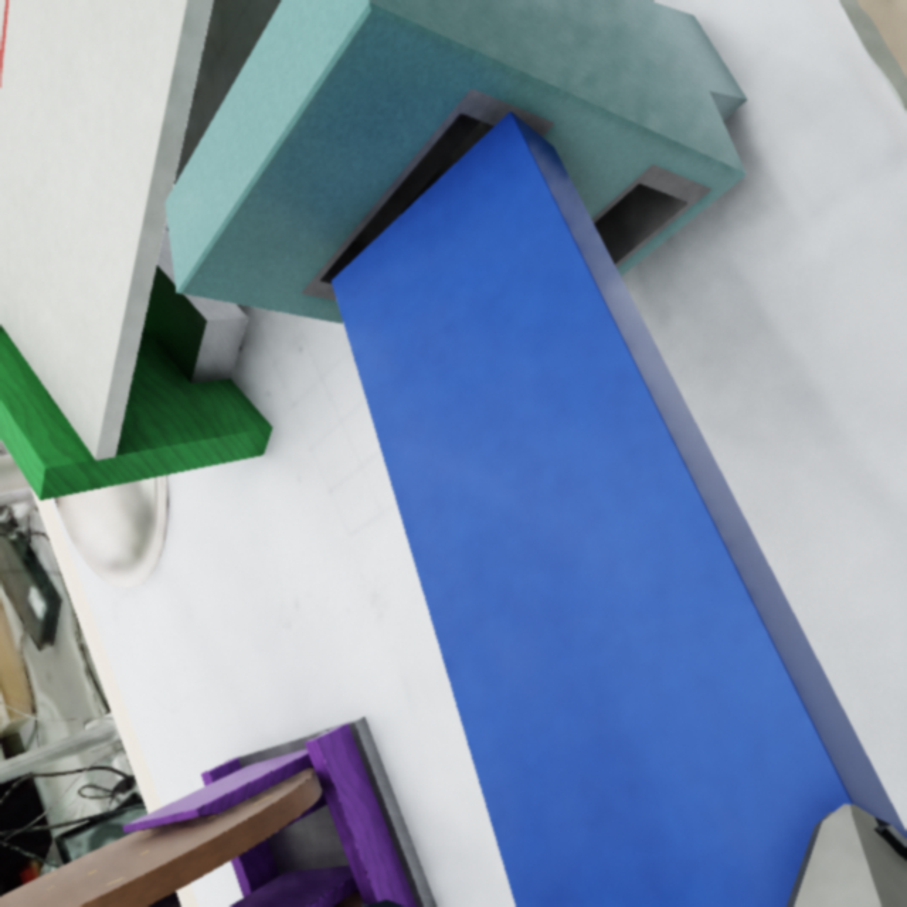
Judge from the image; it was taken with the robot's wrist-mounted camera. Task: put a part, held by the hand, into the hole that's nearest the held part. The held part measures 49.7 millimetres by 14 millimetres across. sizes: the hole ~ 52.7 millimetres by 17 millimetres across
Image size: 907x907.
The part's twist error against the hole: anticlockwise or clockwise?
The twist error is clockwise.
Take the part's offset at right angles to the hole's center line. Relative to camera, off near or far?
Near
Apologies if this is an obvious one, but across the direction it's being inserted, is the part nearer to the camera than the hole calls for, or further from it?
nearer
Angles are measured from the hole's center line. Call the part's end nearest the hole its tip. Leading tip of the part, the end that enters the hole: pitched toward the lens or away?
Away
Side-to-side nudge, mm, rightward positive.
-4.0 mm
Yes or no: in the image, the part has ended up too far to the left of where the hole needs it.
No
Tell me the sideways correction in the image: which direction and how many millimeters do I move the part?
Left, 4.0 mm
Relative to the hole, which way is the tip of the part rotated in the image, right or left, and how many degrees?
Left, 5 degrees
